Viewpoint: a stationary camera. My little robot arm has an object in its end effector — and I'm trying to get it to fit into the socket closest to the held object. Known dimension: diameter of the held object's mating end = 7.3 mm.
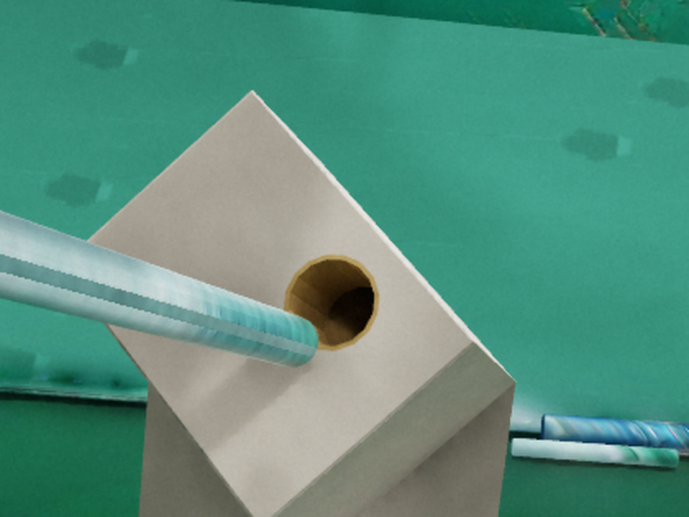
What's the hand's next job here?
Tilt the object's tail end 4 degrees toward the top of the picture, pivoting on its leading end. Shift the object 4.6 mm to the right and 6.2 mm toward the top of the picture. Then guide it straight in.
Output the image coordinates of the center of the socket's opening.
(331, 302)
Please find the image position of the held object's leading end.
(293, 341)
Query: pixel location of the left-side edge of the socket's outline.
(288, 305)
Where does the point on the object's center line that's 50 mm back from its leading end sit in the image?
(155, 300)
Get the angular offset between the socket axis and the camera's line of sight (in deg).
19 degrees
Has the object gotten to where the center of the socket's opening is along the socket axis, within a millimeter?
no
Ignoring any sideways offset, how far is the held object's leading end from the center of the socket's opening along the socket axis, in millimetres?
3.8 mm
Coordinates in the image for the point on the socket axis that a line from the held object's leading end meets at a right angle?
(324, 297)
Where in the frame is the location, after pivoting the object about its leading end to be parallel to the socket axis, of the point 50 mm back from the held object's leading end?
(166, 268)
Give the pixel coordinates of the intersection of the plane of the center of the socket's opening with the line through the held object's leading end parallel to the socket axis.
(301, 345)
